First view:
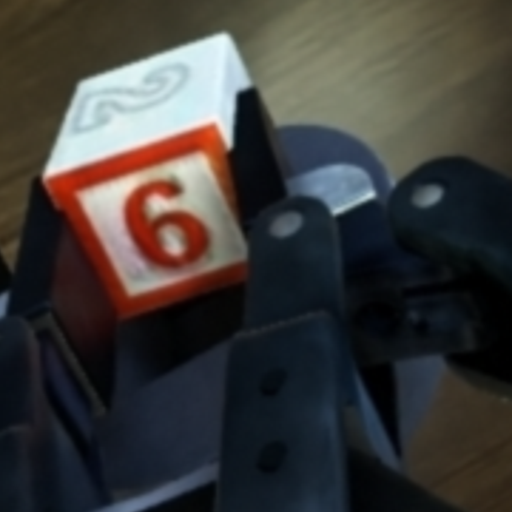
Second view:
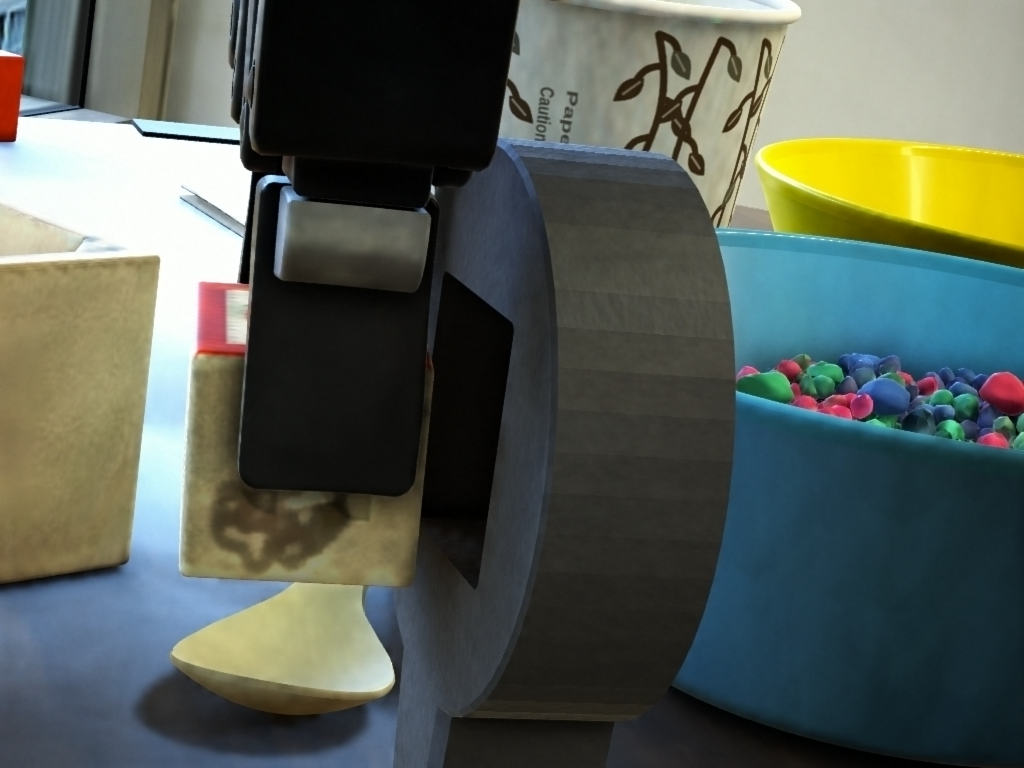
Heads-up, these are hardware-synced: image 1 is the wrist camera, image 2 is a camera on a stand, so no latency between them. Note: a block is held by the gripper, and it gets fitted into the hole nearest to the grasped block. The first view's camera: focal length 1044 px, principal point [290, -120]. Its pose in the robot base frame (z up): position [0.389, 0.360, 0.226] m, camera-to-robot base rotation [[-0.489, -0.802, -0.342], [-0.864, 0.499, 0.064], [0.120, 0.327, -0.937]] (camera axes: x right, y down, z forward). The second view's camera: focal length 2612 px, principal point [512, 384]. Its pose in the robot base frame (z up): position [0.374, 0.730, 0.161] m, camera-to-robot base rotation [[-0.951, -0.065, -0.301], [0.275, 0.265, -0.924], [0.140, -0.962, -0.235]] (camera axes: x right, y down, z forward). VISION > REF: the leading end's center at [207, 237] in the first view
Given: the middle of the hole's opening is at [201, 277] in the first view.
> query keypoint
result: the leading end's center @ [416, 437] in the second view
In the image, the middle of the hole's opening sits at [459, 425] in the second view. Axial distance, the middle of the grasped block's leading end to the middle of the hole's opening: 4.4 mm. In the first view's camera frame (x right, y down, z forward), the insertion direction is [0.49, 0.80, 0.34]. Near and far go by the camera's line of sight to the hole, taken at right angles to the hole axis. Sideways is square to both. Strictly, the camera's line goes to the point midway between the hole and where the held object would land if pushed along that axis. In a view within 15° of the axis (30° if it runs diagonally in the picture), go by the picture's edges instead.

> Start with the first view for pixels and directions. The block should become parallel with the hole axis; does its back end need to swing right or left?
Left
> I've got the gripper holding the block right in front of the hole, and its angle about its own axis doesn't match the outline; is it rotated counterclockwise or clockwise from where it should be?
It's rotated 7° clockwise from where it should be.
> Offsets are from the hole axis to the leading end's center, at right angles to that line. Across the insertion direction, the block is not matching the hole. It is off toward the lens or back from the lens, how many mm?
Back from the lens, 1.5 mm.
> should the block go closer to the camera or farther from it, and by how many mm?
closer to the camera, 1.5 mm
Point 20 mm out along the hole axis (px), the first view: [139, 197]
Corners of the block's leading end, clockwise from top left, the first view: [142, 208], [287, 162], [286, 272], [116, 323]
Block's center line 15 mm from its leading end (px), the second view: [300, 431]
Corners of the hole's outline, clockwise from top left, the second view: [444, 265], [514, 325], [476, 596], [411, 513]
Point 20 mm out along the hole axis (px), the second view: [308, 415]
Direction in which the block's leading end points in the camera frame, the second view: [0.99, 0.06, 0.13]
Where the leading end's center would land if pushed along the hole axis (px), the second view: [448, 439]
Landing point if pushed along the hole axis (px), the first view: [220, 254]
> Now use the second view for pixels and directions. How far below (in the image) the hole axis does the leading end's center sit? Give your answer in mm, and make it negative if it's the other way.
2.0
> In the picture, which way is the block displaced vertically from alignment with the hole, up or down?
Down
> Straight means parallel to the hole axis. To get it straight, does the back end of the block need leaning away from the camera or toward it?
Toward the camera
